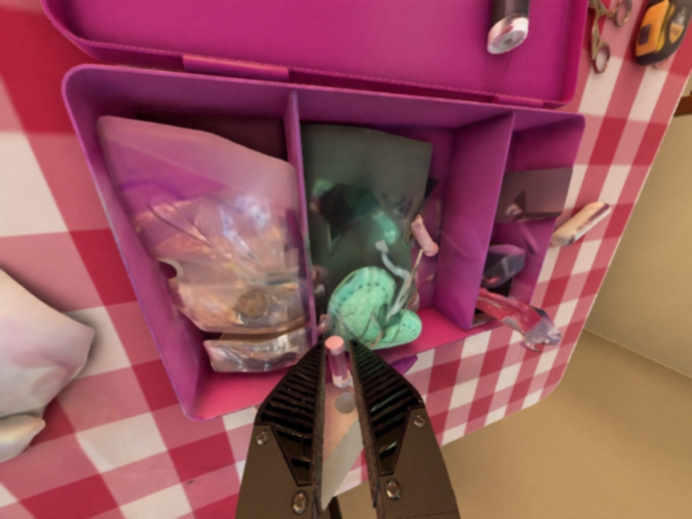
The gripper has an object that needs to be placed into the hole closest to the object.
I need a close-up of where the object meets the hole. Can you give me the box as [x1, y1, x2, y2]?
[280, 340, 390, 450]
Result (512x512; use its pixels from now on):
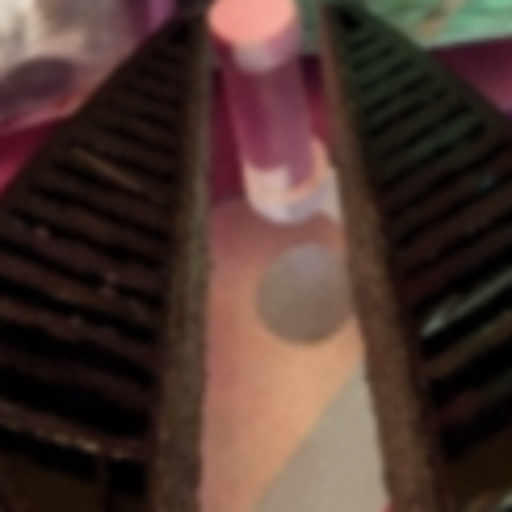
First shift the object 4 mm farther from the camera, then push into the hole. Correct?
Not yet. That move goes the wrong way. Shift the object 4 mm closer to the camera. Then slide it straight in.
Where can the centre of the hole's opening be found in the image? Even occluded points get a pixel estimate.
(306, 292)
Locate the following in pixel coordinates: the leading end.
(290, 188)
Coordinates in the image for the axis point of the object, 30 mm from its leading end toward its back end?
(266, 27)
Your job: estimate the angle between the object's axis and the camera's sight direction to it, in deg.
41°
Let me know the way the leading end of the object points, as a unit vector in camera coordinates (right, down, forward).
[0.10, 0.93, 0.36]
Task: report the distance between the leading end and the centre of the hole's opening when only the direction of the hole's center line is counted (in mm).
16 mm
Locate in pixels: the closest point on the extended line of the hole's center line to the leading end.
(293, 214)
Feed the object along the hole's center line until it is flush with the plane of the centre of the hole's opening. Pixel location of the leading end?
(302, 265)
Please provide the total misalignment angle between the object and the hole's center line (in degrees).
1°
